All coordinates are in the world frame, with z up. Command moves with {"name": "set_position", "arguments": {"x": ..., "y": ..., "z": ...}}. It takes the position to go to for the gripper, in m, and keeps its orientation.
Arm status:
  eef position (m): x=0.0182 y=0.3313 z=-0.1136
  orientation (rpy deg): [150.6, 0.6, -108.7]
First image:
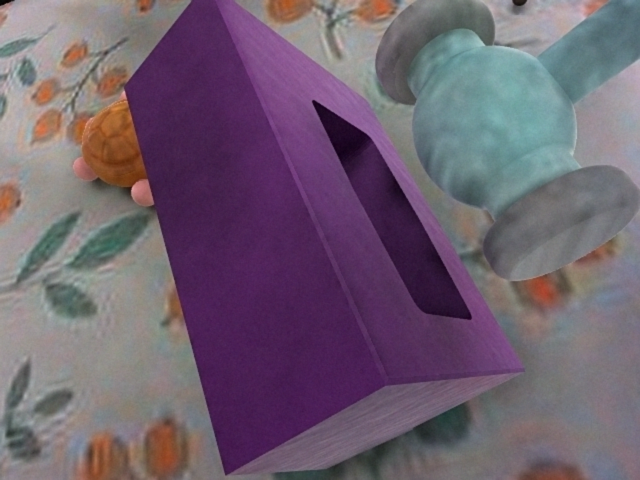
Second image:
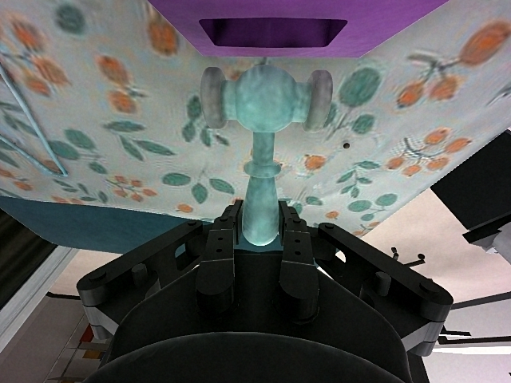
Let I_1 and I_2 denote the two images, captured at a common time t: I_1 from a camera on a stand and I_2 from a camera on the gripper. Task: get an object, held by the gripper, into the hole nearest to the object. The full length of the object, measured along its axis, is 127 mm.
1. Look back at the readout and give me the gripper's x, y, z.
x=0.0182 y=0.3313 z=-0.1136
